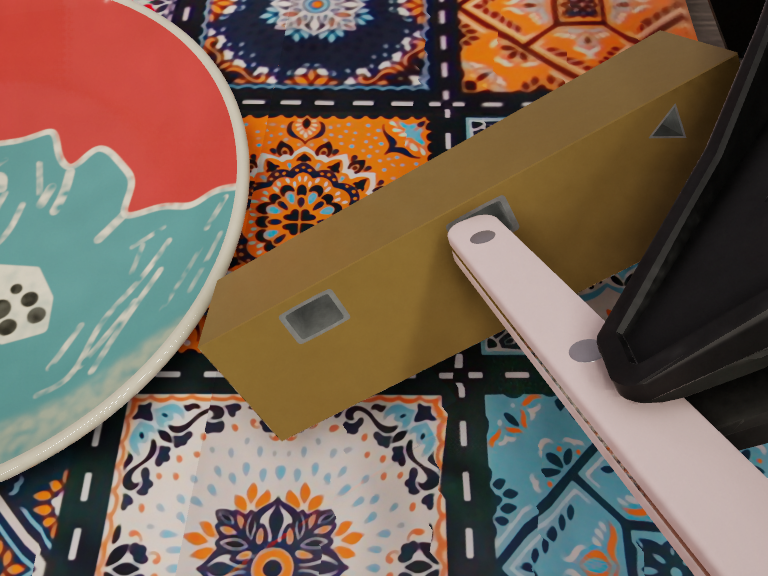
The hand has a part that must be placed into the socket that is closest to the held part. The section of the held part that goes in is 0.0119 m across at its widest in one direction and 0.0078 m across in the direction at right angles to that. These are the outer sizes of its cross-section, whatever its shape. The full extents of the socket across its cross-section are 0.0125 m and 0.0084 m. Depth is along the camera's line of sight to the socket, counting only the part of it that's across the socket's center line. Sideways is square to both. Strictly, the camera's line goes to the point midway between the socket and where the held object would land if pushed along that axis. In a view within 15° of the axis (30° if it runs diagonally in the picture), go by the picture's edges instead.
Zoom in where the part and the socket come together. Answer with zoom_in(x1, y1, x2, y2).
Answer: zoom_in(390, 140, 550, 300)
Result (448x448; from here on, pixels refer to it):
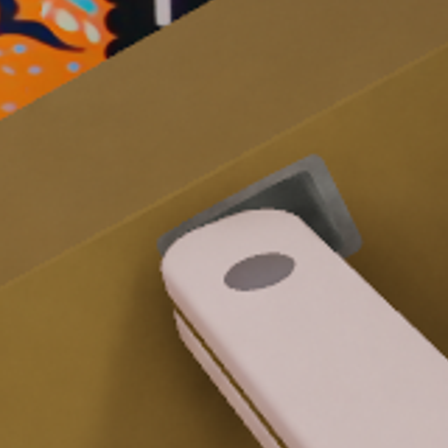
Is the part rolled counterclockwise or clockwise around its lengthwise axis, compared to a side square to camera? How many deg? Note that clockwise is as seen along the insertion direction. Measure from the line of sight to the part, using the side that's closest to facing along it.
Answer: clockwise, 22.9°
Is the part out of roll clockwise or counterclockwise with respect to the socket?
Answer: clockwise
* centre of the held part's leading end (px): [222, 259]
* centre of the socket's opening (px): [260, 243]
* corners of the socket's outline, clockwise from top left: [171, 239], [306, 166], [347, 247], [215, 317]
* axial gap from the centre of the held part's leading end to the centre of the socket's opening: 1.8 mm
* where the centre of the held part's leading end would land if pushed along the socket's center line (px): [217, 250]
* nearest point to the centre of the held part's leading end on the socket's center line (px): [264, 252]
